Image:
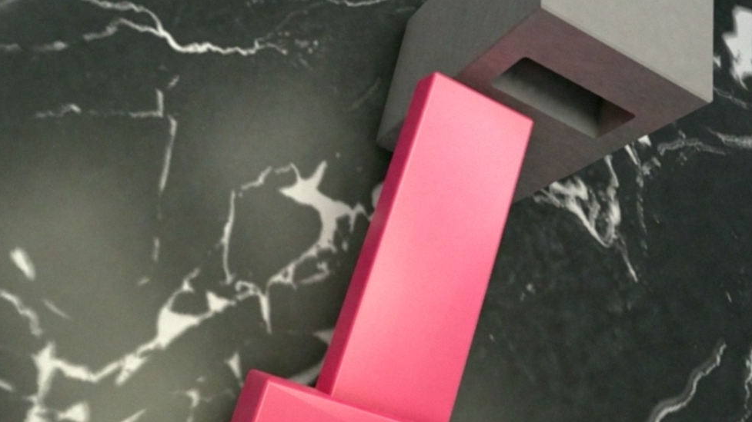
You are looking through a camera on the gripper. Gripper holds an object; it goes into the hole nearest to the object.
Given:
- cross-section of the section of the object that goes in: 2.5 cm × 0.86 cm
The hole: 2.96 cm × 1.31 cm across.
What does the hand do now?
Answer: Swing the object's tail end 7° right and 12° closer to the camera, pivoting on its leading end. Move the object 18 mm right and 2 mm farther from the camera. Then push it straight in.
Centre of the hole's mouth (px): (562, 100)
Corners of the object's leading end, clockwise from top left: (417, 79), (436, 69), (535, 120), (513, 126)
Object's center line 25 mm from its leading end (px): (442, 209)
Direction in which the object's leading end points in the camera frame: [0.31, -0.91, 0.27]
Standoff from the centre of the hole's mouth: 5 mm
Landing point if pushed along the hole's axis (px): (480, 81)
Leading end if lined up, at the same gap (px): (560, 118)
